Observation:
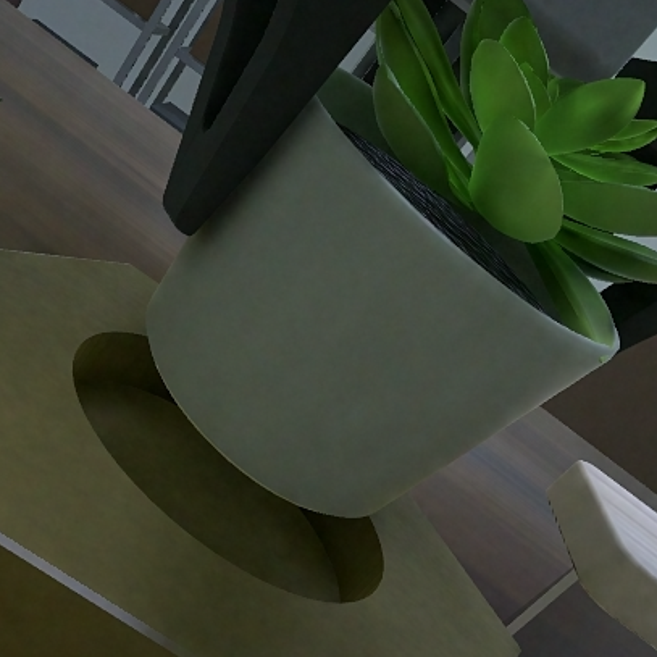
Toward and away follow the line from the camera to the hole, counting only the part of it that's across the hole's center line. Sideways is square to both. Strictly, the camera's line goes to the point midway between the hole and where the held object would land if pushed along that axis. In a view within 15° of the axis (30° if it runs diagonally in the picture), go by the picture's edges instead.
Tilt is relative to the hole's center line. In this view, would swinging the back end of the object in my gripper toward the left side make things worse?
No
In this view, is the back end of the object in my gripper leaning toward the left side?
No
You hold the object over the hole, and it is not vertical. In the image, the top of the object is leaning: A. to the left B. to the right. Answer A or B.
B
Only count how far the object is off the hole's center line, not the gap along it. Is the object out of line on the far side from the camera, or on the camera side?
On the far side from the camera, 18.9 mm.
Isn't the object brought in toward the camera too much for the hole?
No
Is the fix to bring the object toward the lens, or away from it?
Toward the lens, 18.9 mm.
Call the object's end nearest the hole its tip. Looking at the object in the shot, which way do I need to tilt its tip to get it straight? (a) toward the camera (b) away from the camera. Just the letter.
a
